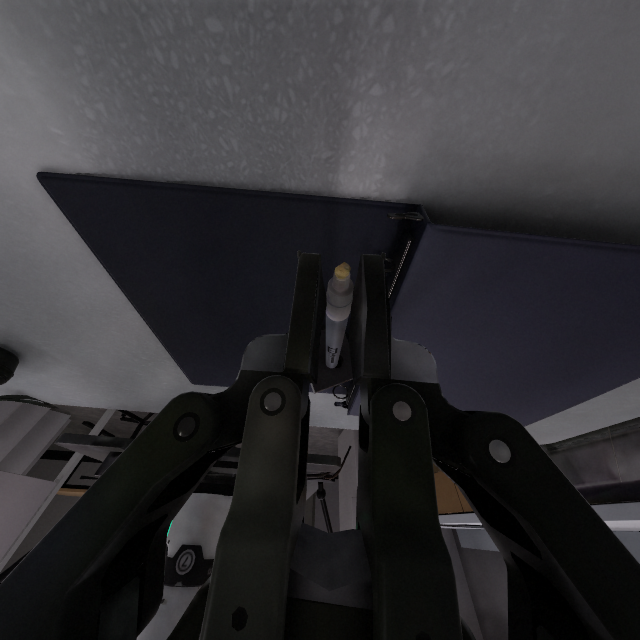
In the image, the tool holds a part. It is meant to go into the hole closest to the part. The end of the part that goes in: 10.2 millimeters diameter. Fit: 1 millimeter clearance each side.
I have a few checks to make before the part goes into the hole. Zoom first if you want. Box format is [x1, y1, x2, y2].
[270, 310, 370, 410]
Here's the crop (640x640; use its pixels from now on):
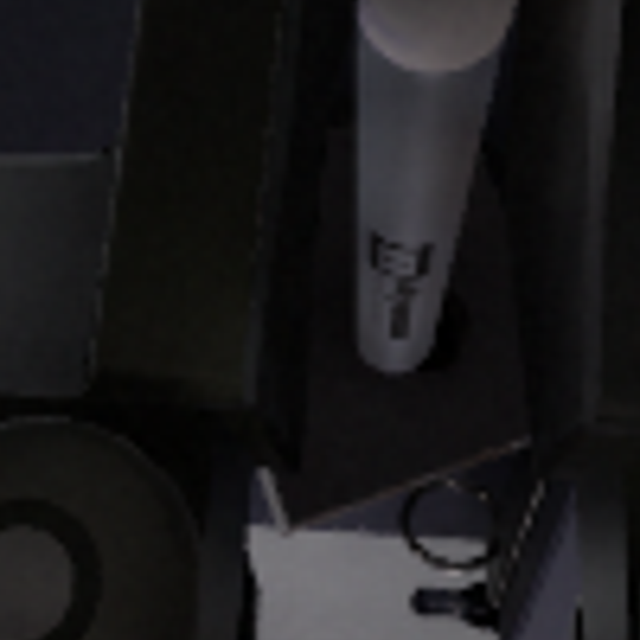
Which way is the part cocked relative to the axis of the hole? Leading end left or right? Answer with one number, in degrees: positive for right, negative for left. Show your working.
Leading end at [394, 336]
50 mm back along its center line: [407, 224]
If it were straight, that would be at [451, 243]
The difference has a component of 42.8 px left
At about 9.92 px/mm, that's 42.8 / 9.92 = 4.3 mm
Its tail end leans asin(4.3 / 50) = 5° that way, so its leading end points right
Final answer: 5
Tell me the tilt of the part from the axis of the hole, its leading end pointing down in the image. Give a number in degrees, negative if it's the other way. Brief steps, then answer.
Leading end at [394, 336]
50 mm back along its center line: [407, 224]
If it were straight, that would be at [451, 243]
The difference has a component of 18.9 px up in the image
At about 9.74 px/mm, that's 18.9 / 9.74 = 1.9 mm
Its tail end leans asin(1.9 / 50) = 2° that way, so its leading end points down in the image
Final answer: 2
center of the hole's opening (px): [426, 324]
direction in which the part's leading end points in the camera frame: [0.02, 0.41, 0.91]
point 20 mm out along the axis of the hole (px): [448, 293]
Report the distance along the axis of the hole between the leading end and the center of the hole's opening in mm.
Unclear when looking along the axis: roughly 0 to 12 mm. A side view would help.
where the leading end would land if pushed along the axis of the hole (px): [393, 337]
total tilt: 5 degrees
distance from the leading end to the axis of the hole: 4.9 mm
